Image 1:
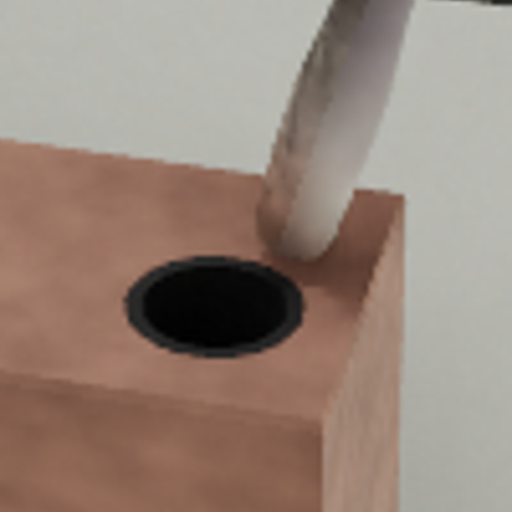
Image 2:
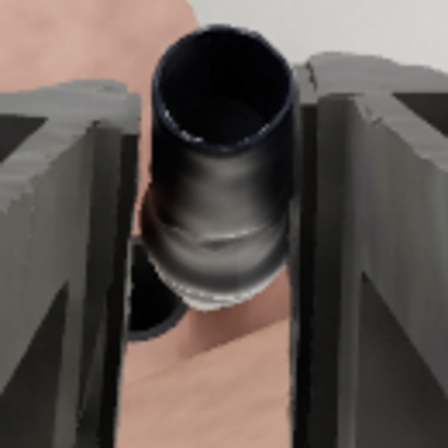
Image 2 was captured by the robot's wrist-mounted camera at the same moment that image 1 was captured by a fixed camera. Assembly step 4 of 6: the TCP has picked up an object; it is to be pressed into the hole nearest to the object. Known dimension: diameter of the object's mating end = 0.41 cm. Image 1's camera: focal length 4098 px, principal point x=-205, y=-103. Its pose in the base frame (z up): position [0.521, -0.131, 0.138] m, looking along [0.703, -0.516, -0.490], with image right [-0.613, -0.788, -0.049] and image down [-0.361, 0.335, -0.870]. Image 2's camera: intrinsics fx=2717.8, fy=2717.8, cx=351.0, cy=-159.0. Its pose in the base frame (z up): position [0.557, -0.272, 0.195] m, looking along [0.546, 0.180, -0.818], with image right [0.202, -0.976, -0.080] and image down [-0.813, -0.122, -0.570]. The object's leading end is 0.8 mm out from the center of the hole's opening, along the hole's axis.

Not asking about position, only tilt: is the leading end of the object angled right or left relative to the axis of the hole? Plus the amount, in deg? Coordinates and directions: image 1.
left, 14 degrees

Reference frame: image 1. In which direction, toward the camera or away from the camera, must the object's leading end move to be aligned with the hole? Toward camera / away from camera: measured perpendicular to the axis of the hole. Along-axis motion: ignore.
toward

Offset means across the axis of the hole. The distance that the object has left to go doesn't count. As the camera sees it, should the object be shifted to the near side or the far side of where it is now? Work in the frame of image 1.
the near side

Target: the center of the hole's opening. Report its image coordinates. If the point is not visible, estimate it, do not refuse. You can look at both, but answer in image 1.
x=214, y=306

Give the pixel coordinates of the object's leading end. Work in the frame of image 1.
x=288, y=246

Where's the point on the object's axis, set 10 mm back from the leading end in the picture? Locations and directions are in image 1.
x=346, y=55

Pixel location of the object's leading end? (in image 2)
x=206, y=288

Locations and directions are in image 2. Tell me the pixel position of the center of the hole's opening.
x=136, y=288

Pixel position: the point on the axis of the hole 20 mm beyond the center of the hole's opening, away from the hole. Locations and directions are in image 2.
x=87, y=140

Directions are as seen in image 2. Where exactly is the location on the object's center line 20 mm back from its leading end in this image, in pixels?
x=208, y=201

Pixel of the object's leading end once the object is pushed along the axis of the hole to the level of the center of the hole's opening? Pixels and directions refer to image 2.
x=207, y=293

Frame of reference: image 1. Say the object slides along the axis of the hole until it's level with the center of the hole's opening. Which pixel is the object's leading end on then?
x=287, y=260

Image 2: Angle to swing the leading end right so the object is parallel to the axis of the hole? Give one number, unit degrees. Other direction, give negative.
4

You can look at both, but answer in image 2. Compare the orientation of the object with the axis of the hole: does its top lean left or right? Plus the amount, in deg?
right, 4 degrees
